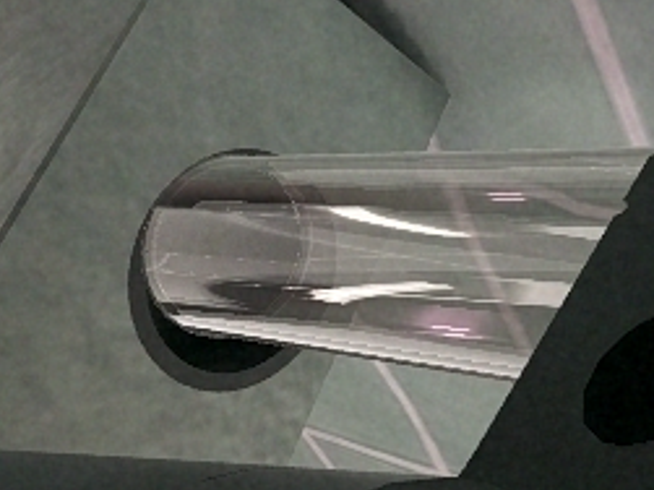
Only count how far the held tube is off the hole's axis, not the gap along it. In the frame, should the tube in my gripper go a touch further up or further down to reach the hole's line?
down
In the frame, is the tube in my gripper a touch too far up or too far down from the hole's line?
up
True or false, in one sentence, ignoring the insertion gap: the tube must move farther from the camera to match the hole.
True, it must move farther from the camera.
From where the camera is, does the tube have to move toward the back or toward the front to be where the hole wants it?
back
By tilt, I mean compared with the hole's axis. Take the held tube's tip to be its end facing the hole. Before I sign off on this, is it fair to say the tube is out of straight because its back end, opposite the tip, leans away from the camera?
No
